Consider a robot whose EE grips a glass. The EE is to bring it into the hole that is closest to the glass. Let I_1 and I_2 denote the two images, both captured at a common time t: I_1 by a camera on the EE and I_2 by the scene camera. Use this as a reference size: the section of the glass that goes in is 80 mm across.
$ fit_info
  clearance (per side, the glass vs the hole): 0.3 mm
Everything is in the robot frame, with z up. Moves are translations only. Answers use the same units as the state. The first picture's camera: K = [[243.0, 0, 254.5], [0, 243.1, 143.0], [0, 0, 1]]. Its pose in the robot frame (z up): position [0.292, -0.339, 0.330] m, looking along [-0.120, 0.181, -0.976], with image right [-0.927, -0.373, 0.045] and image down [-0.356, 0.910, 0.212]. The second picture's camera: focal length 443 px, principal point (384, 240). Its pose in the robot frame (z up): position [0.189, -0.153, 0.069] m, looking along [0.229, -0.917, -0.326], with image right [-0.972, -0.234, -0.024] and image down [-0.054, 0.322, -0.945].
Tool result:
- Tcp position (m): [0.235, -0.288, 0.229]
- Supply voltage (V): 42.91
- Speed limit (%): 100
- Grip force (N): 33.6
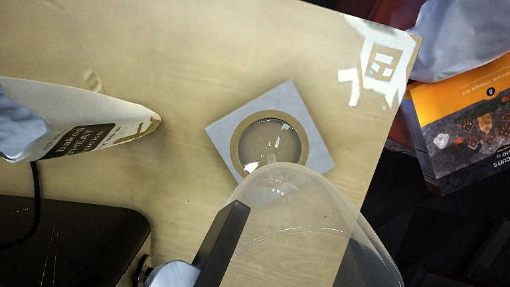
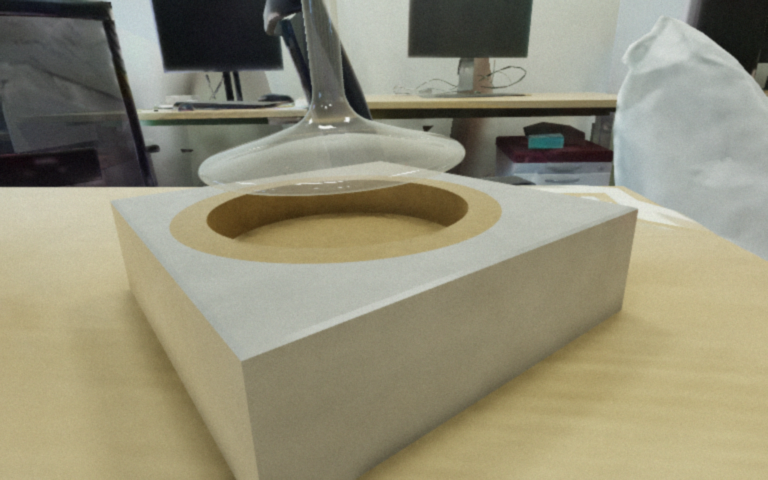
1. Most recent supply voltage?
42.91 V
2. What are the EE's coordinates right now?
[0.235, -0.288, 0.229]
